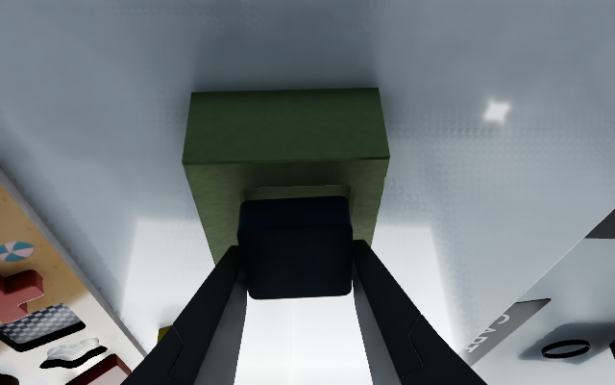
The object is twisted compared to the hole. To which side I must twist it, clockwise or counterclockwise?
Clockwise
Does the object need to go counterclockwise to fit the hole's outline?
No
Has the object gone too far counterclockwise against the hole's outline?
Yes
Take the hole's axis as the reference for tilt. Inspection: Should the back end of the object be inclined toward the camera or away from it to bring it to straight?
The back end should be inclined 13° away from the camera.
